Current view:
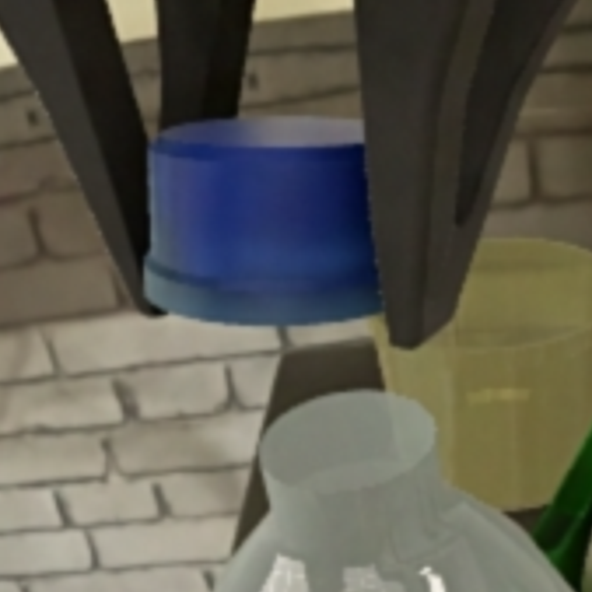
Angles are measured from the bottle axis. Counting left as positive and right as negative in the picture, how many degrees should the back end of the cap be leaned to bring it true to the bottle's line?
9°
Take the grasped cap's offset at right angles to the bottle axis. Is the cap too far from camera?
No
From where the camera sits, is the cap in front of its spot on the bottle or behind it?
in front
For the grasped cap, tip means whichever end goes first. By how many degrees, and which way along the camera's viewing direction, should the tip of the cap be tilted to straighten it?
8° away from the camera
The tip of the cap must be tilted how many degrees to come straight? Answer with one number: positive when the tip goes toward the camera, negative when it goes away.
-8°
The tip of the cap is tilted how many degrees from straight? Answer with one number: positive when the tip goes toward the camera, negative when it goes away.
+8°
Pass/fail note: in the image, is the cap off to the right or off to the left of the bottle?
Off to the left
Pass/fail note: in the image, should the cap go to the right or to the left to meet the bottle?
To the right
